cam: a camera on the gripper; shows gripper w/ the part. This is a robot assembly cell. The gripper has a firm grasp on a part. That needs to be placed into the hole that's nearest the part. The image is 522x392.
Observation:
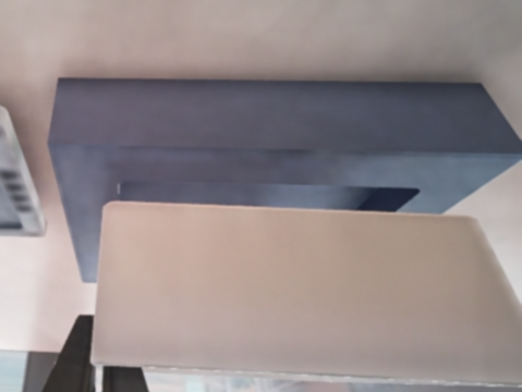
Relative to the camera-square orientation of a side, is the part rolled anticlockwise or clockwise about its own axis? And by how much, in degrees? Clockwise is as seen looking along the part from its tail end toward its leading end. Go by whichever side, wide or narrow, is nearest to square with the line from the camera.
clockwise, 18 degrees
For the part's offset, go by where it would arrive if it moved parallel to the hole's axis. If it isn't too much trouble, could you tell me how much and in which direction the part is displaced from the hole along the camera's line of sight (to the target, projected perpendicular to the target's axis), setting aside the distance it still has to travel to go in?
23.6 mm toward the camera
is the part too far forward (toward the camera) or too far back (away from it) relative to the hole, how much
too far forward, 23.6 mm
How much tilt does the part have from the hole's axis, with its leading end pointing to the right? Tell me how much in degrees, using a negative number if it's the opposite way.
1
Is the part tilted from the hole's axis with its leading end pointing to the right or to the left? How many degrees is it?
right, 1 degree
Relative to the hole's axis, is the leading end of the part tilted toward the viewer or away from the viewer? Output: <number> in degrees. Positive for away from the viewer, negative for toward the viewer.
-6
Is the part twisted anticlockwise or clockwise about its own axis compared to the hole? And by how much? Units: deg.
clockwise, 2 degrees
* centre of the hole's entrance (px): [233, 242]
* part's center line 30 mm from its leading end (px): [249, 363]
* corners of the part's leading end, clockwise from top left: [103, 198], [484, 214], [311, 287], [103, 278]
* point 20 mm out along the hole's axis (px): [241, 296]
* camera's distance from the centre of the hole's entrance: 16.3 cm
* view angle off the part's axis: 75 degrees
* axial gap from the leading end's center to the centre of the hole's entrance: 14.0 mm
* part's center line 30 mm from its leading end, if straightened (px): [252, 363]
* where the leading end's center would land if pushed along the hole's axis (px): [230, 215]
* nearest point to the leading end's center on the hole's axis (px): [238, 279]
